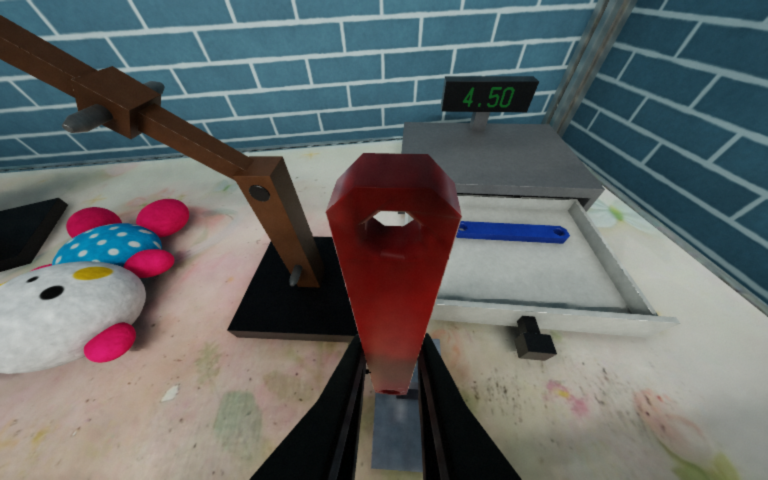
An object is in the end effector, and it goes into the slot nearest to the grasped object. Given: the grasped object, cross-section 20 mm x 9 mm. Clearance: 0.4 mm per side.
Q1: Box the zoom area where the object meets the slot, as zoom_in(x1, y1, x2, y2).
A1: zoom_in(360, 340, 470, 450)
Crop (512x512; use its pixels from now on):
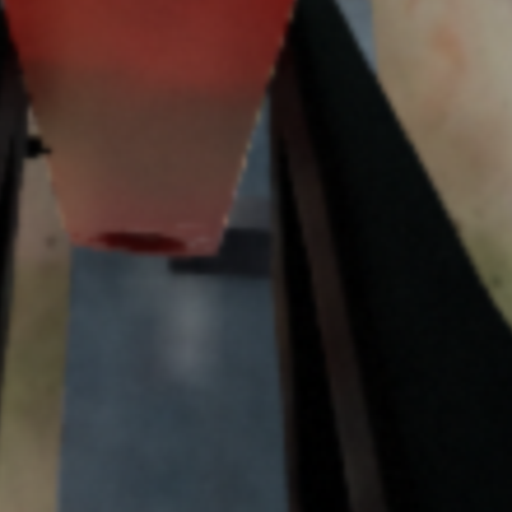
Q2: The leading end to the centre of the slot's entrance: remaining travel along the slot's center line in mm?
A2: Hard to tell when looking along the axis: about 0 to 17 mm. A side view would settle it.
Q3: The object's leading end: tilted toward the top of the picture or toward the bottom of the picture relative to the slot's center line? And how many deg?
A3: 0°
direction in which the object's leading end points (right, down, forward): [0.02, 0.67, 0.75]
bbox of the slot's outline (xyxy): [168, 192, 316, 281]
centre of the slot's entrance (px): (241, 235)
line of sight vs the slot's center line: 9°
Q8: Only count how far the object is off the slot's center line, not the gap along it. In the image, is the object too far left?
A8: Yes
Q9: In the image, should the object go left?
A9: No
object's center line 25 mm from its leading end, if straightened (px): (142, 178)
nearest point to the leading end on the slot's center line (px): (245, 224)
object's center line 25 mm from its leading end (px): (143, 176)
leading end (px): (143, 216)
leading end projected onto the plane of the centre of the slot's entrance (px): (143, 228)
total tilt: 1°
